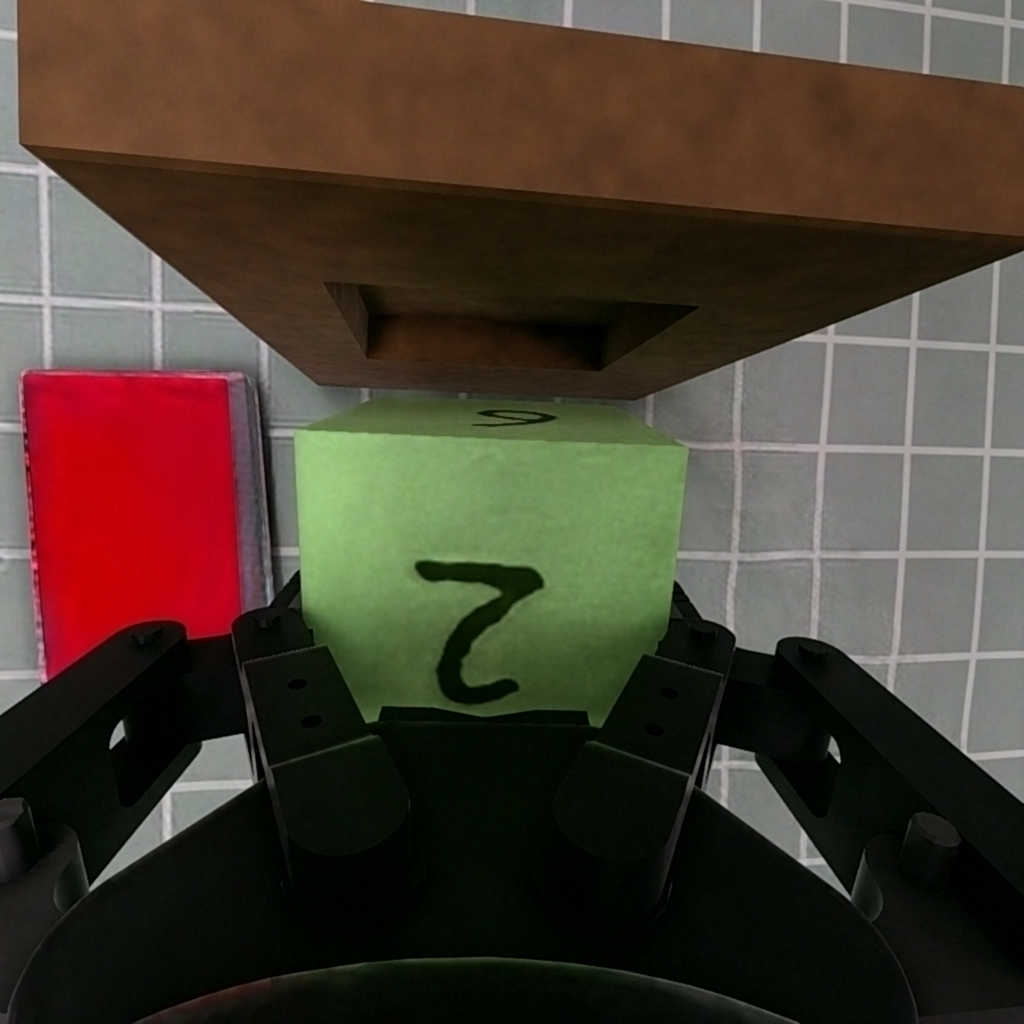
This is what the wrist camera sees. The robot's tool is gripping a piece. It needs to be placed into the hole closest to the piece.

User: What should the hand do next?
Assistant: Tilt the piece's tail end 13 deg nearer to the camera, pivoting on its leading end. Roll it 6 deg clockwise, as seen from its tail end. Shift the piece 9.8 mm further from the camera. Then slide it straight in.
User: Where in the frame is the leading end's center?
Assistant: [494, 414]
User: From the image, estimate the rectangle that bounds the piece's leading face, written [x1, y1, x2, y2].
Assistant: [291, 394, 690, 445]
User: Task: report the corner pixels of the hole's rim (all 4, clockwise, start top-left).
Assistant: [322, 280], [701, 306], [599, 371], [365, 359]
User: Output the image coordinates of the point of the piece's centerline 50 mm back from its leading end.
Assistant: [487, 608]
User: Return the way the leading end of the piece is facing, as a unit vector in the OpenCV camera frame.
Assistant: [0.04, -0.96, -0.27]
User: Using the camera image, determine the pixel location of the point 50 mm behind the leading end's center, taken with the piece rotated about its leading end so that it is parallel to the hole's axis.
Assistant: [489, 624]
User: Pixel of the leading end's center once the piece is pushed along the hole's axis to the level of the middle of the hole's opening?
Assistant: [496, 328]
